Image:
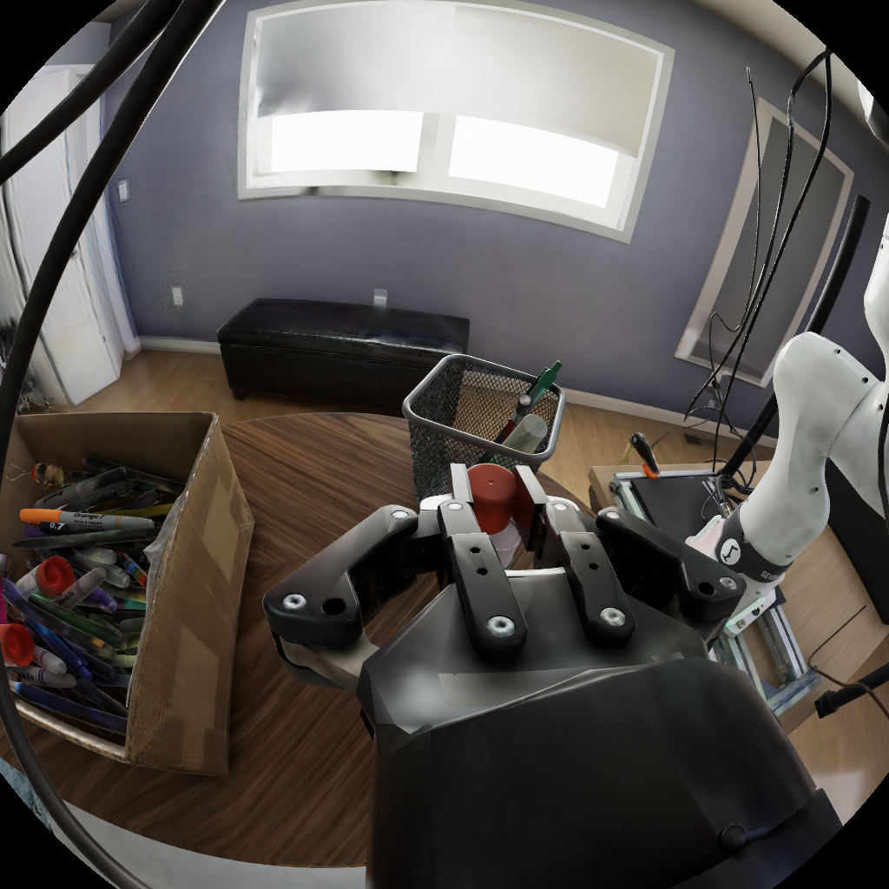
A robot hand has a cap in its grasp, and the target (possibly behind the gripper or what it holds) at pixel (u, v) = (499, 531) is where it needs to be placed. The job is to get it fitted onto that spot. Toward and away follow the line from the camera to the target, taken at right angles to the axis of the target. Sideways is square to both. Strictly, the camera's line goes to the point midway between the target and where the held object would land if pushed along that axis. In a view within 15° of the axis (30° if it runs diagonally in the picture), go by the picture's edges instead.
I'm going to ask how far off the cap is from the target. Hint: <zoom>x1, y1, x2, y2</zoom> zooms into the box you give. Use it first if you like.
<zoom>400, 450, 530, 580</zoom>
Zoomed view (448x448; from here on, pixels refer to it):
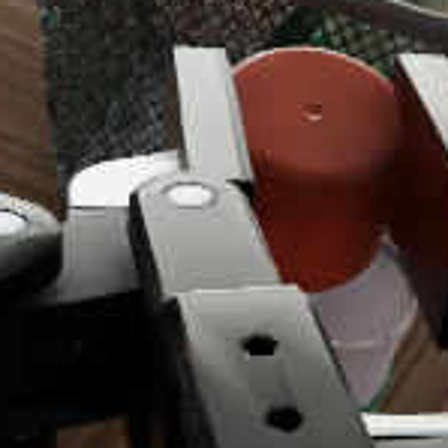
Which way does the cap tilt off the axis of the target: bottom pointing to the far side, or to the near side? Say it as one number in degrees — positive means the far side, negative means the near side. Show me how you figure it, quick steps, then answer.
If it were straight, the cap would be seen about 40° from end-on
It's seen about 41° from end-on
Its top leans 41 - 40 = 1° to the far side, so its bottom points to the near side
Answer: -1
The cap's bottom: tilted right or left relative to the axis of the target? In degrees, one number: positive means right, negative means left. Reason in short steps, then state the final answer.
Bottom at [289, 219]
20 mm back along its center line: [312, 118]
If it were straight, that would be at [322, 122]
The difference has a component of 10.9 px left
At about 7.87 px/mm, that's 10.9 / 7.87 = 1.4 mm
Its top leans asin(1.4 / 20) = 4° that way, so its bottom points right
Answer: 4
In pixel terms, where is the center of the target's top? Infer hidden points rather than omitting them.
[342, 280]
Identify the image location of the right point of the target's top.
[417, 308]
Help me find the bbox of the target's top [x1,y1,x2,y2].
[264, 218, 419, 348]
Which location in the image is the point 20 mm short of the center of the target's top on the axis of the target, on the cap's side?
[378, 195]
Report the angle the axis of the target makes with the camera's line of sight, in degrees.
39
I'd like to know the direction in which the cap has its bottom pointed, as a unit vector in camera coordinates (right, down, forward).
[-0.07, 0.77, 0.64]
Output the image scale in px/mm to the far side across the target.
5.3
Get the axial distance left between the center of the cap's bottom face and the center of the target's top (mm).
12.2
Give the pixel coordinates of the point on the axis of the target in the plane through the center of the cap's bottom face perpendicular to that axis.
[363, 230]
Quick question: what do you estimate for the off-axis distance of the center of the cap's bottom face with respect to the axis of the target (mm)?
10.6
